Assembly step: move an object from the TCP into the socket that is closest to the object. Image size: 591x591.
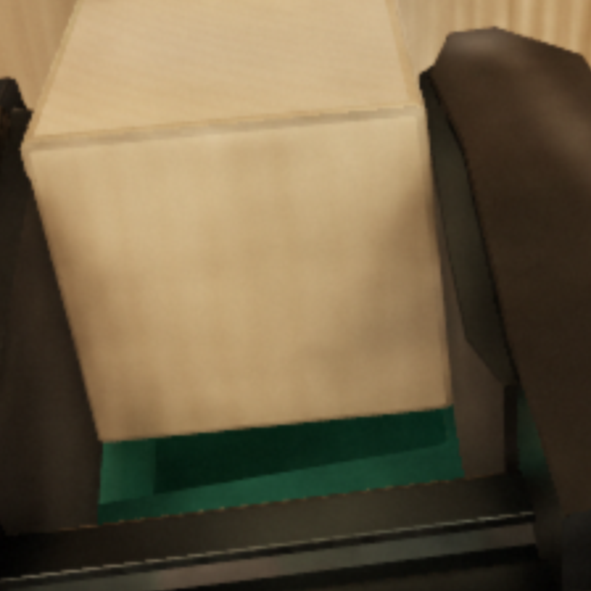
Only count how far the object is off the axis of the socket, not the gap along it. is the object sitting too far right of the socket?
yes
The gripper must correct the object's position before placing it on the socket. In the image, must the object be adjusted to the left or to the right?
To the left
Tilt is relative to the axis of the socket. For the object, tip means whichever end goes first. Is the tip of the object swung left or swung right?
It's swung left.
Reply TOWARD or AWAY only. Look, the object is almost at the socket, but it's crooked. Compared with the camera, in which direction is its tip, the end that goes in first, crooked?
TOWARD
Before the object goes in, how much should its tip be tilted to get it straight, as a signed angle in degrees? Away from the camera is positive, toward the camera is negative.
+5.9°
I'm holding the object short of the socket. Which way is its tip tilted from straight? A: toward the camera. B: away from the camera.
A
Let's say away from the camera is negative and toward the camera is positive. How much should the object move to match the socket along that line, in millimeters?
-1.7 mm
